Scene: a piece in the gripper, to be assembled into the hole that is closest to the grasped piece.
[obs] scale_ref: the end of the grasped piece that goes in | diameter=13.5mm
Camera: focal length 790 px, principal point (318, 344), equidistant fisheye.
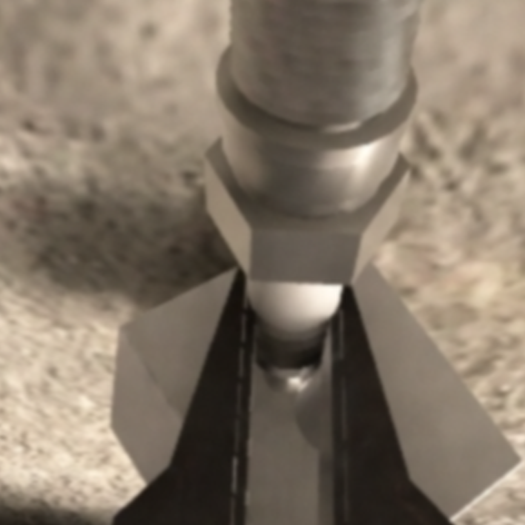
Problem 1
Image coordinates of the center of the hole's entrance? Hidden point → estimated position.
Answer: (340, 413)

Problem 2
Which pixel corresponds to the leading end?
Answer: (285, 375)

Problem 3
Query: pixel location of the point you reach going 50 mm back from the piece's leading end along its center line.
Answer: (313, 111)

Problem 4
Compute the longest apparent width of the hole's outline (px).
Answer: 95 px

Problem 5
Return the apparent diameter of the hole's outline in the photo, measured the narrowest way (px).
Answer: 84 px

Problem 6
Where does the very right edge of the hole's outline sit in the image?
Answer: (385, 417)

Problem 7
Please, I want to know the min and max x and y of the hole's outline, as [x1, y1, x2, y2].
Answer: [294, 370, 385, 458]

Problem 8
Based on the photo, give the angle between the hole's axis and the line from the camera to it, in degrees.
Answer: 27°

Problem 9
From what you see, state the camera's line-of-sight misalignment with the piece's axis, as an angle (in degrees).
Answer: 26°

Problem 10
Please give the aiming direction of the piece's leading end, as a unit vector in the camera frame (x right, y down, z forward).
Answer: [-0.08, 0.47, 0.88]

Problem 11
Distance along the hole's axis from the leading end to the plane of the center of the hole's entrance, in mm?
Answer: 16 mm

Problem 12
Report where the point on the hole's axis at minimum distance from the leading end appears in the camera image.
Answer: (372, 373)

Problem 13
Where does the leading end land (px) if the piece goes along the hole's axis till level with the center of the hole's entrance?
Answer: (261, 416)

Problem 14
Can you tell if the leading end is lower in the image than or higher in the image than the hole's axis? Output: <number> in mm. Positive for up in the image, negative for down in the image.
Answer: -2

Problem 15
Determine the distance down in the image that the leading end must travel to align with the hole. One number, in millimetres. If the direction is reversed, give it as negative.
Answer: -2

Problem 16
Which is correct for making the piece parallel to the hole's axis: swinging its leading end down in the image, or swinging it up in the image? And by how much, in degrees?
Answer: up, 1°

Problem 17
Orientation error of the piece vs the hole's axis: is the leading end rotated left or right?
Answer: right

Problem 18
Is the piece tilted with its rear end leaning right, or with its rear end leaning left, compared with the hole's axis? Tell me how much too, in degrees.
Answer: left, 11°

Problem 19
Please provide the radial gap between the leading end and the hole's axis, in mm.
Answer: 13 mm
